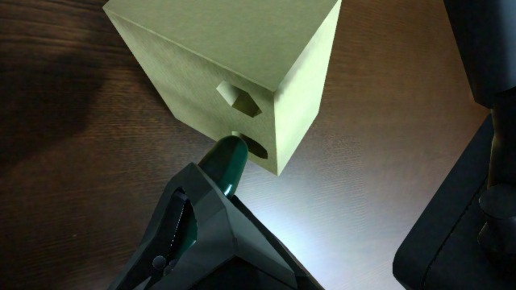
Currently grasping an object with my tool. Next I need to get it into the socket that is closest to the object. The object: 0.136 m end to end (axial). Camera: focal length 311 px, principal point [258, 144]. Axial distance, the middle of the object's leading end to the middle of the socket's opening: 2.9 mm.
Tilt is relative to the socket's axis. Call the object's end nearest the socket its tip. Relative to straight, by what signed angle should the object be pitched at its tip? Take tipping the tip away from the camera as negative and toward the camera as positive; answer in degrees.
+5°

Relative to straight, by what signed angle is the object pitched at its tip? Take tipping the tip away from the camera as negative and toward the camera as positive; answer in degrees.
-5°

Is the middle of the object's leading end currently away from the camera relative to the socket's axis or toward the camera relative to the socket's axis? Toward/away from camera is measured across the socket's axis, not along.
toward

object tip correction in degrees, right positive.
5

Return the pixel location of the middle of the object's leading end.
[238, 138]

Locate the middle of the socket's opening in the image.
[250, 145]

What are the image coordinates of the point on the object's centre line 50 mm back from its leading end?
[182, 239]

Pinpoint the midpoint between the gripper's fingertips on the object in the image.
[204, 188]

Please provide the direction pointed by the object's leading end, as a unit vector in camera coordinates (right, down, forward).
[0.44, -0.82, 0.37]

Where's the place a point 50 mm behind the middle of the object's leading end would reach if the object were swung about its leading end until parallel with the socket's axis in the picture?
[172, 233]
